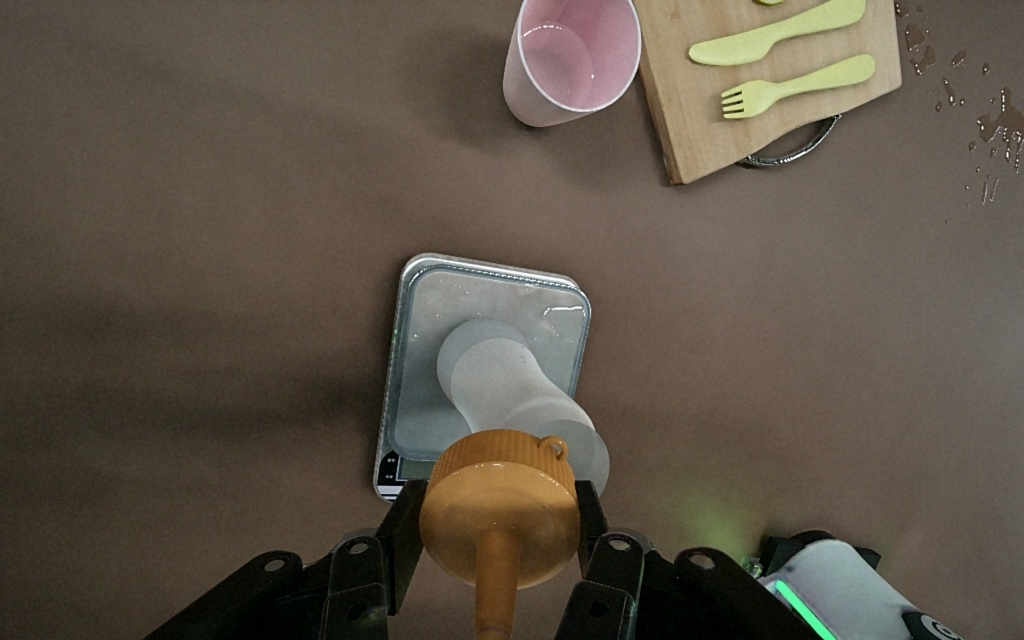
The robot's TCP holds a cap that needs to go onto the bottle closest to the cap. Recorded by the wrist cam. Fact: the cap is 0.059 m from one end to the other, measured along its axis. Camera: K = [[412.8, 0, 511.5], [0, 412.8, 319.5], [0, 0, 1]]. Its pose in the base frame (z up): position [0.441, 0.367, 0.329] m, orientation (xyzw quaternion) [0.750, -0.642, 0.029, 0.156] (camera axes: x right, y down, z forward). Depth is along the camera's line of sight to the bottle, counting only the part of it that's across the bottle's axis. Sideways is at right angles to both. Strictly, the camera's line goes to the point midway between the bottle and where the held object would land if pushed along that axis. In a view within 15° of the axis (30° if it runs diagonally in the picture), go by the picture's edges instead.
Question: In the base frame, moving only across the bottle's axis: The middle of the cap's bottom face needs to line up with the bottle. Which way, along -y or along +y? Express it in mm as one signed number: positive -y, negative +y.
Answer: +22.6

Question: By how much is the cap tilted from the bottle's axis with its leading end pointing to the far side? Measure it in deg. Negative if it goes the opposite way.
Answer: 0

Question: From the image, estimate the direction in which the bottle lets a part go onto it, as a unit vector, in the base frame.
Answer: [0.00, 0.00, -1.00]

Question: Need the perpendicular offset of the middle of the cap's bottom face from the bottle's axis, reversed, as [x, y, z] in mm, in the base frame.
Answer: [2.5, -22.6, 0.0]

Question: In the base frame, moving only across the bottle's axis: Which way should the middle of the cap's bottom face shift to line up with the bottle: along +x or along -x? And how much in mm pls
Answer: +x, 2.5 mm

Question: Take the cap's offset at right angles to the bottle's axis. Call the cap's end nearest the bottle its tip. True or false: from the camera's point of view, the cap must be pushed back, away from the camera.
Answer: True

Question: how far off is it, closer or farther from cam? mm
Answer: closer, 10.6 mm
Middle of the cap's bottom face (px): (502, 491)
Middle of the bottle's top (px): (543, 458)
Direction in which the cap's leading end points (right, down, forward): [0.02, -0.32, 0.95]
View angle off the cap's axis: 41 degrees
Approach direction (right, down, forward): [-0.24, -0.20, 0.95]
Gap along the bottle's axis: 20.7 mm
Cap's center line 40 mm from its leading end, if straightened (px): (535, 578)
